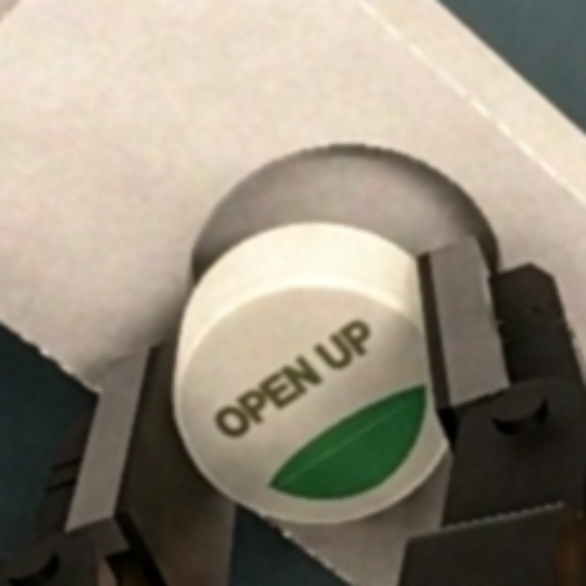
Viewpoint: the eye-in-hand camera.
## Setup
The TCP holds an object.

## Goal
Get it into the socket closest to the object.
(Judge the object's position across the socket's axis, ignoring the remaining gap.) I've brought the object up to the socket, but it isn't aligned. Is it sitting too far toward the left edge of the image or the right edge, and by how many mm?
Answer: The left edge, 3 mm
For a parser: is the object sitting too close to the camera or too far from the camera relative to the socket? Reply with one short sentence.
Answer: It is too far from the camera.
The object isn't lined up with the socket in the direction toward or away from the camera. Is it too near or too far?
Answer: Too far
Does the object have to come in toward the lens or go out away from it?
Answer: in
